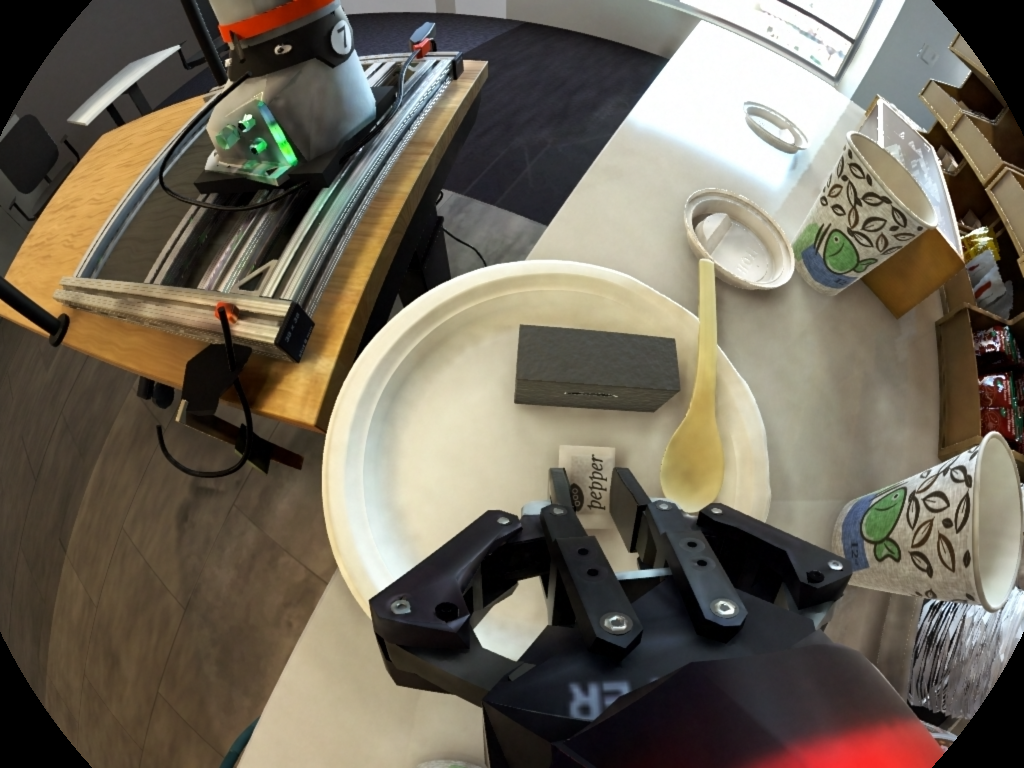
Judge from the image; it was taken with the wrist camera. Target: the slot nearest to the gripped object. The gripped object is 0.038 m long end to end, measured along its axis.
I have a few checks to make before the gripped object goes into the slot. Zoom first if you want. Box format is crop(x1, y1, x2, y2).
crop(500, 360, 690, 550)
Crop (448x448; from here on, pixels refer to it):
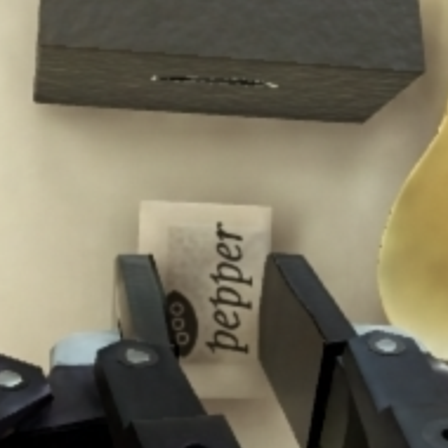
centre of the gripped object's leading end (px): (207, 203)
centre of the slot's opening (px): (206, 79)
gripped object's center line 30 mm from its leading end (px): (201, 356)
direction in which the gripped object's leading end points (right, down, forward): [0.07, -0.95, 0.30]
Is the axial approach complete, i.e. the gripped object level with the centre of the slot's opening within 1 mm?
no
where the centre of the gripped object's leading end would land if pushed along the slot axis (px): (208, 90)
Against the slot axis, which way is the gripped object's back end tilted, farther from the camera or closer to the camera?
farther
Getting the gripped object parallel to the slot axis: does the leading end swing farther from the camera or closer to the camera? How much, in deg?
farther, 2.9°
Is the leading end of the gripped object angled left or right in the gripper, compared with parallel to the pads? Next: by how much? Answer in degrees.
right, 2.7°
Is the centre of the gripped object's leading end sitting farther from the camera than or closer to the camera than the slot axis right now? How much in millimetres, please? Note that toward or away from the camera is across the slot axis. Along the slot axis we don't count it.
farther, 6 mm
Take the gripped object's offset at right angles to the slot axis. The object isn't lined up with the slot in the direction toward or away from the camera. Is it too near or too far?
Too far
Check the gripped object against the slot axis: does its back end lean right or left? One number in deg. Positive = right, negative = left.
-0.6
